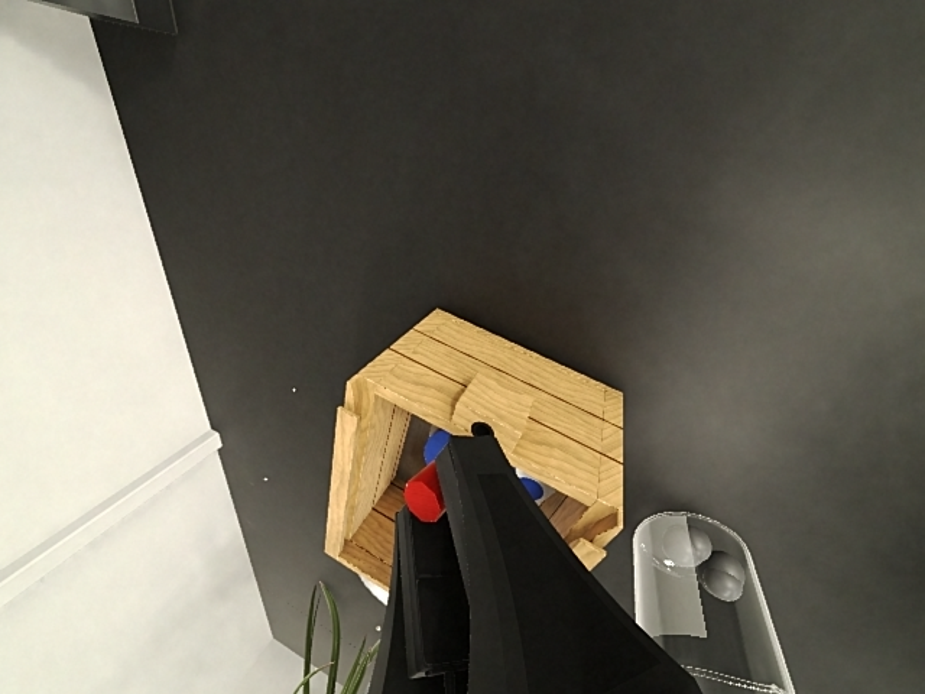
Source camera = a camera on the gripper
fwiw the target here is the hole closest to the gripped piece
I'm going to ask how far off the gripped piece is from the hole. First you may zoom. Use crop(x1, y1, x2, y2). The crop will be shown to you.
crop(410, 360, 560, 510)
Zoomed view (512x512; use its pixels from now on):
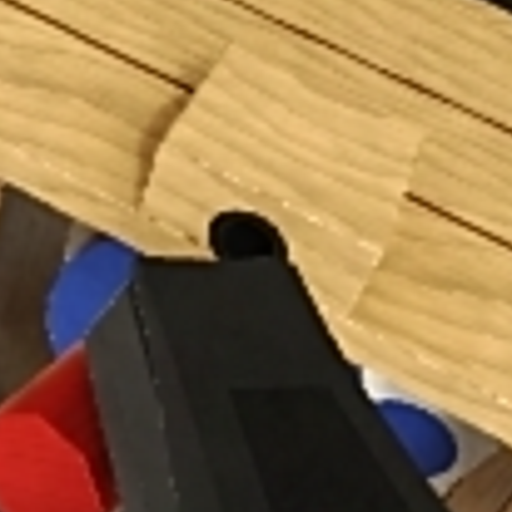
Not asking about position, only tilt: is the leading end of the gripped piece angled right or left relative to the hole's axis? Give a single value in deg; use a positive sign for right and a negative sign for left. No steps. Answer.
13
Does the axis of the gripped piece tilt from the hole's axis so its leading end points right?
yes
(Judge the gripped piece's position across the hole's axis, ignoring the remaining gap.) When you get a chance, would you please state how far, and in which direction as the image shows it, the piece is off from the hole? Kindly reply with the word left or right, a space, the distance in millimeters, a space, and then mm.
right 3.5 mm
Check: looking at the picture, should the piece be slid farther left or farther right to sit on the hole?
Farther left
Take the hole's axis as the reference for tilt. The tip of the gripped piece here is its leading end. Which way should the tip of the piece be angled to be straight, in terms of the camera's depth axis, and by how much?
Toward the camera, 8°
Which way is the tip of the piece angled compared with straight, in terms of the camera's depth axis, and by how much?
Away from the camera, 8°
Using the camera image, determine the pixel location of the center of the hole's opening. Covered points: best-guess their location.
x=247, y=244
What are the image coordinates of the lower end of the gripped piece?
x=268, y=266
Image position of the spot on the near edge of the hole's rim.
x=256, y=225
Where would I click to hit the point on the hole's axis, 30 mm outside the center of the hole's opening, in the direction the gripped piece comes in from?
x=154, y=424
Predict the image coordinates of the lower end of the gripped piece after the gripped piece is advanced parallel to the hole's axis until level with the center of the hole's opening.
x=272, y=257
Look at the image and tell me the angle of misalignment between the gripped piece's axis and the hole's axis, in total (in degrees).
15 deg
